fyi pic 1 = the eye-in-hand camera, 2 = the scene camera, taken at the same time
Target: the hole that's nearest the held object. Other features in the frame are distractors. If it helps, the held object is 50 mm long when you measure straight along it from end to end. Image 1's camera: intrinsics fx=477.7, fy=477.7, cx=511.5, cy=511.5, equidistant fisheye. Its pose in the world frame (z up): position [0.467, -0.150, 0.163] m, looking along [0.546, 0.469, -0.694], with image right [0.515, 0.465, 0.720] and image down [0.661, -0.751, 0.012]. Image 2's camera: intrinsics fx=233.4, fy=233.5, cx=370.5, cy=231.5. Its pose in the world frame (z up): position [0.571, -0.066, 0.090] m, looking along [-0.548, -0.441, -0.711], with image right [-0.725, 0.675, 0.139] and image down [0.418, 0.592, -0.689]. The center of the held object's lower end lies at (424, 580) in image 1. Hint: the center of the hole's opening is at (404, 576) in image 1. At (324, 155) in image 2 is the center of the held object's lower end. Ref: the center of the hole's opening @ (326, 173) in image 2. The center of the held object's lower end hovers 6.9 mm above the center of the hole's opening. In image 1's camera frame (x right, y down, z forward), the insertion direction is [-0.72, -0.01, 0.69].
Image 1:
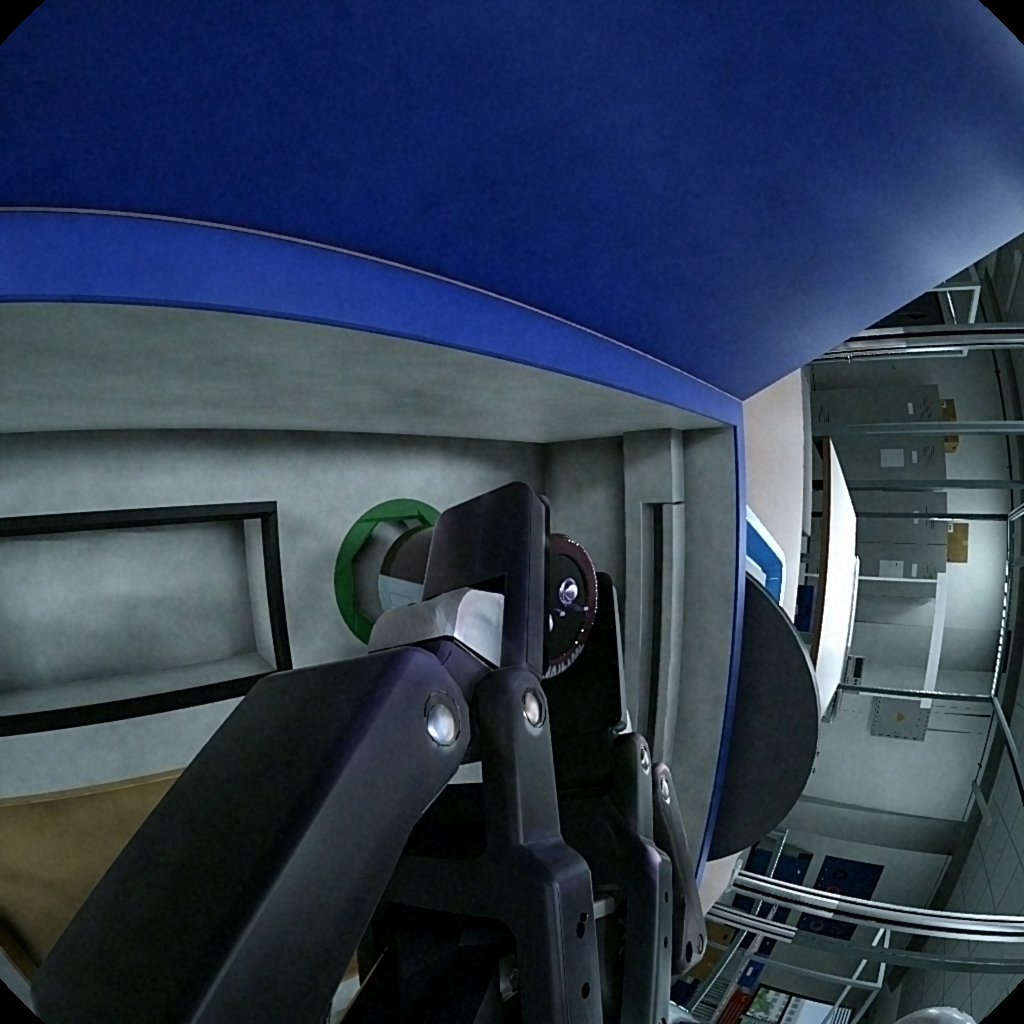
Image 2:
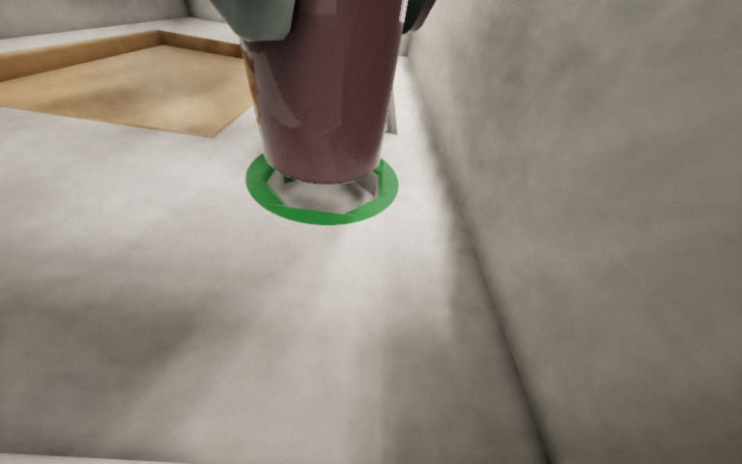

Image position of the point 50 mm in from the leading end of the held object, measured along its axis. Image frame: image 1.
(572, 610)

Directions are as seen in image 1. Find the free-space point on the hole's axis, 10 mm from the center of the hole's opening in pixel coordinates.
(425, 581)

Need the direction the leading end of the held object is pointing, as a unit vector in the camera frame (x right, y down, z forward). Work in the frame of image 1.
[-0.72, -0.02, 0.70]

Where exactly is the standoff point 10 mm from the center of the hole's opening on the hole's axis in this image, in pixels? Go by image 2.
(327, 141)

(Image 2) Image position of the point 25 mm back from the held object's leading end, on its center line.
(323, 38)

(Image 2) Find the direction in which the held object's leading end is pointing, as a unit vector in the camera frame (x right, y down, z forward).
[-0.13, 0.69, 0.71]

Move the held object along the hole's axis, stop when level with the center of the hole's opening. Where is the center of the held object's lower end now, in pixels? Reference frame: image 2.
(324, 176)

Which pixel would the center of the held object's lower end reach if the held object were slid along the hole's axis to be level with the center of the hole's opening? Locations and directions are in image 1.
(410, 577)

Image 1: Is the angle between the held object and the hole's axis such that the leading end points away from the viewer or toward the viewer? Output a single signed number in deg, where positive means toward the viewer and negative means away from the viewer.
0.0

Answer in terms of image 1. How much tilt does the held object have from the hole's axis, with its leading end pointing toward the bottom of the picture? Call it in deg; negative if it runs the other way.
-0.5

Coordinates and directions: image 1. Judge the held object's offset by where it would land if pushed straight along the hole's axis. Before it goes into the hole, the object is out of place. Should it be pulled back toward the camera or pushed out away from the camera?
Pulled back

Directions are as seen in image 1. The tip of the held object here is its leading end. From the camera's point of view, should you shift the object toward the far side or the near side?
The near side
